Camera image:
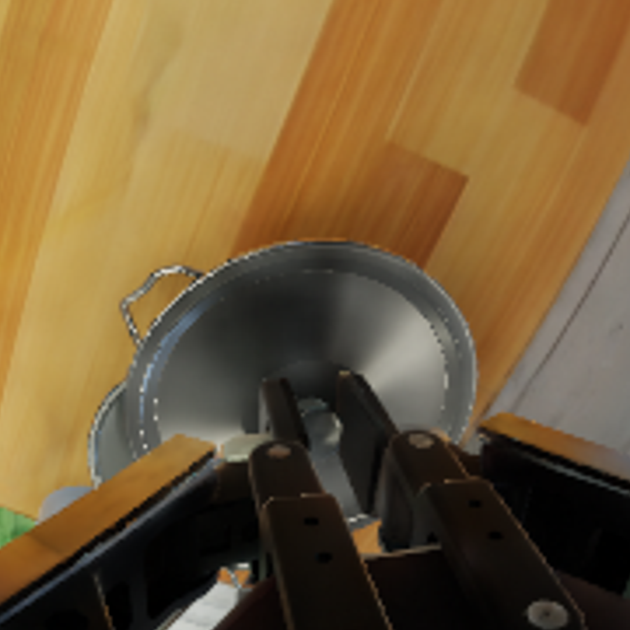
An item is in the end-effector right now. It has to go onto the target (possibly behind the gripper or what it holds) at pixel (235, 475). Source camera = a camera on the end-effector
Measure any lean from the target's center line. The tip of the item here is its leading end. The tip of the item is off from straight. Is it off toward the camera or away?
away
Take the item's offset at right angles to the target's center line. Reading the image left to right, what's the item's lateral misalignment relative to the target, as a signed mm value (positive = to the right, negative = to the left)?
+20.0 mm
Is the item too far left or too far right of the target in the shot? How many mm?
Right, 20.0 mm
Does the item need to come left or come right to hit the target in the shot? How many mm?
Left, 20.0 mm
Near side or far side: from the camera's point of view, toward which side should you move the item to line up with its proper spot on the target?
Far side
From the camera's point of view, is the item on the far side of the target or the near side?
The near side
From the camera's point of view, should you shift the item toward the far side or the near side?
The far side
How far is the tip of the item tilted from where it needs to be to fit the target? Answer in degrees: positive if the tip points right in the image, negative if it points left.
-8°
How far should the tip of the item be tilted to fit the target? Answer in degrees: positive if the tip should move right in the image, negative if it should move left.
+8°
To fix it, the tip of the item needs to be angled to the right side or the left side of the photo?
It needs to be angled to the right side.
